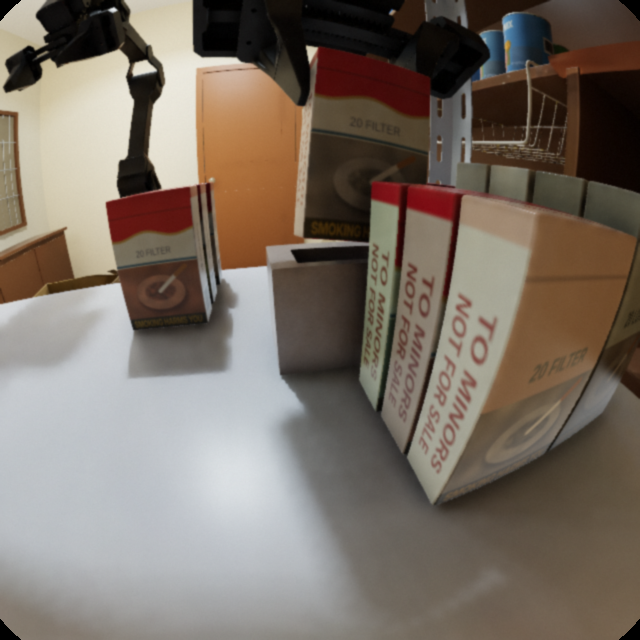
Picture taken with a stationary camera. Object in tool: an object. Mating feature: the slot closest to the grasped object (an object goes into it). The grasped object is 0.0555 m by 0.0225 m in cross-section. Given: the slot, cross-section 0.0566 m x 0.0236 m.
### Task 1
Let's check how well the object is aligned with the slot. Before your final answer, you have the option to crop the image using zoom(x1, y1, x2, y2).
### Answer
zoom(180, 0, 520, 340)
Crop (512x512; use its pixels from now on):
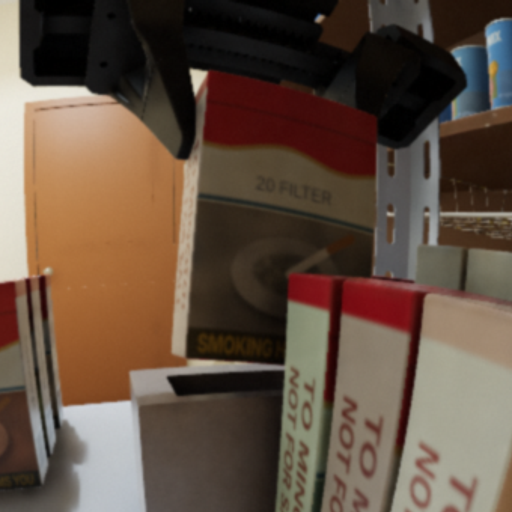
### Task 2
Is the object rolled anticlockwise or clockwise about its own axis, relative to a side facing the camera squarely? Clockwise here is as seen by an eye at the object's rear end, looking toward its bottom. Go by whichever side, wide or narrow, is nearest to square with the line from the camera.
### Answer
Anticlockwise
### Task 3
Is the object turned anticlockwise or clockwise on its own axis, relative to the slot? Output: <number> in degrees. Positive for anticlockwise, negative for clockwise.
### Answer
+1
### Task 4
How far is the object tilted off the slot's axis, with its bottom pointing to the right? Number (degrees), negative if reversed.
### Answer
-3
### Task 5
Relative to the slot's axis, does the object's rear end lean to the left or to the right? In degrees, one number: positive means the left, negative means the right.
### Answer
-3
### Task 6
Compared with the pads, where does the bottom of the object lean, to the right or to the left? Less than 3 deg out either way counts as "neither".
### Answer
neither
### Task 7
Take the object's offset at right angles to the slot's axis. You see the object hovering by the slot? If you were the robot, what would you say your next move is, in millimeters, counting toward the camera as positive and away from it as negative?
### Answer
-3.5 mm
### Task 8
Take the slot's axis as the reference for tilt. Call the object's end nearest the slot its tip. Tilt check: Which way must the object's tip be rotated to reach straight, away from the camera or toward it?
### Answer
The tip must be rotated 10° away from the camera.
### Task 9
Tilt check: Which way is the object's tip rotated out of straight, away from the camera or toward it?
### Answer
The tip is rotated 10° toward the camera.
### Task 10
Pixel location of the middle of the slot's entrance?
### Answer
x=259, y=380
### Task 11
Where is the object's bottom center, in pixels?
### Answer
x=267, y=362
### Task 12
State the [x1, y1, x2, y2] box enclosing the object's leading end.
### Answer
[170, 354, 363, 374]
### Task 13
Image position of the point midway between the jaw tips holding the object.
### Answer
x=279, y=168
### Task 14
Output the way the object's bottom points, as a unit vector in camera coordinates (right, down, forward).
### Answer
[-0.07, 0.95, 0.31]
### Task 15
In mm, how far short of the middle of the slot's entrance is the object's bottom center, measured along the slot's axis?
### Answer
6.6 mm
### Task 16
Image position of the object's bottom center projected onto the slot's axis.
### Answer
x=260, y=359
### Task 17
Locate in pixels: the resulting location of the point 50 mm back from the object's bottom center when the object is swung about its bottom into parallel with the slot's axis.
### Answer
x=270, y=198
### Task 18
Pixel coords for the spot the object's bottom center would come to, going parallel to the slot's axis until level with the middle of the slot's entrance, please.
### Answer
x=266, y=383
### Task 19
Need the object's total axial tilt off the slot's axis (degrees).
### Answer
11 deg
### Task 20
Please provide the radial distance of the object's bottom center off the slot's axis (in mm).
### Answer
4.0 mm
